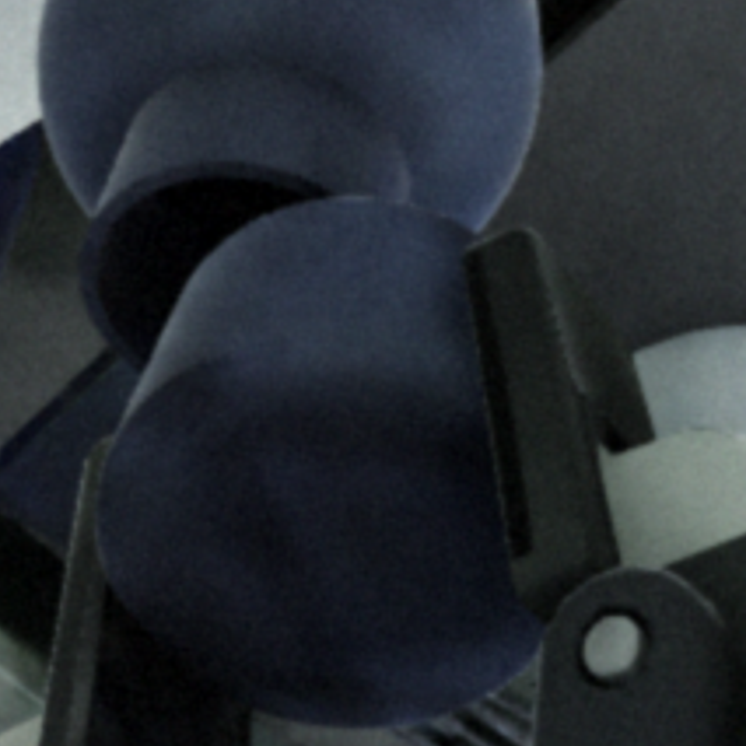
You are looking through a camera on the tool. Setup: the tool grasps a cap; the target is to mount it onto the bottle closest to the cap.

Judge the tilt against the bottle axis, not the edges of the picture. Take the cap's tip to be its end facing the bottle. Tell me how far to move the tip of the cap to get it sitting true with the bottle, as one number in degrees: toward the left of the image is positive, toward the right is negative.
4°

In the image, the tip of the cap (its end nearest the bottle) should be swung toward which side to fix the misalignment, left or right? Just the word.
left

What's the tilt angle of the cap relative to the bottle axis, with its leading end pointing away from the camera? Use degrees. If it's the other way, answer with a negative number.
9

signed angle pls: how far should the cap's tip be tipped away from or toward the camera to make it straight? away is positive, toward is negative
-9°
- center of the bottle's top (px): x=238, y=293
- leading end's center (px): x=366, y=370
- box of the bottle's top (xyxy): [79, 161, 398, 408]
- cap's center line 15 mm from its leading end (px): x=348, y=462
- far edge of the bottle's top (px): x=224, y=407
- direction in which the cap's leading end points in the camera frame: [0.10, -0.38, 0.92]
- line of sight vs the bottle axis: 42°
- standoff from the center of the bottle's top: 9.5 mm
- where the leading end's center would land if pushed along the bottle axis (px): x=372, y=310
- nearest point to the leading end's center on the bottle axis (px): x=224, y=352
